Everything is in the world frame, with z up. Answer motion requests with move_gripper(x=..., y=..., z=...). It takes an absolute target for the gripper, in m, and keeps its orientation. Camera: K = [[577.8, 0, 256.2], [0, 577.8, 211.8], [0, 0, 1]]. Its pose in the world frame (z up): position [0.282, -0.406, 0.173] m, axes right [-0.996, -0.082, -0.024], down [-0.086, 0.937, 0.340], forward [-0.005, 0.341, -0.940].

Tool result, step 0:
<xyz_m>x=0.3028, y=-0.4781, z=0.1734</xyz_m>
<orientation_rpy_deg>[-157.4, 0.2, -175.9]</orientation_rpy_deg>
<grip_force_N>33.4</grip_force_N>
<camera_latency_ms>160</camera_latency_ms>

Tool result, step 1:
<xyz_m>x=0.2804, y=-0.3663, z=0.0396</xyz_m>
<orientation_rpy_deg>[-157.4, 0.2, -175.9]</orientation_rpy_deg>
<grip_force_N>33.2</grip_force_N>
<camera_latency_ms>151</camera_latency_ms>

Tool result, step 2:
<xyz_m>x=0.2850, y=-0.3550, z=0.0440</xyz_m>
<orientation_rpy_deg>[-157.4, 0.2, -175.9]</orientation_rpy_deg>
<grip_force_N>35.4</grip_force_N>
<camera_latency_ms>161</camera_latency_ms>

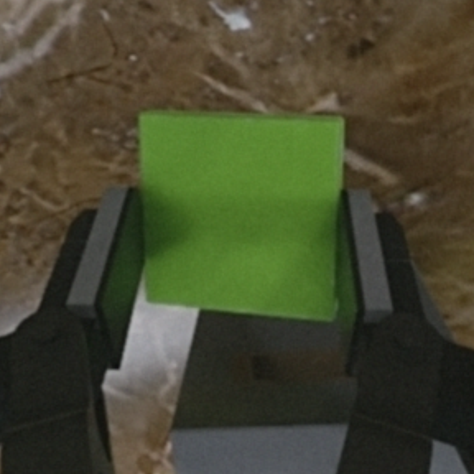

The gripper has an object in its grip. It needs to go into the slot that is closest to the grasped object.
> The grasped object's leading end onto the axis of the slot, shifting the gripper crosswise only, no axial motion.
move_gripper(x=0.2594, y=-0.3587, z=0.0349)
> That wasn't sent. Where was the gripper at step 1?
x=0.2804, y=-0.3663, z=0.0396
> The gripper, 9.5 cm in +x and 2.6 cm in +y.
move_gripper(x=0.3800, y=-0.3290, z=0.0440)
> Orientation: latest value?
[-157.4, 0.2, -175.9]
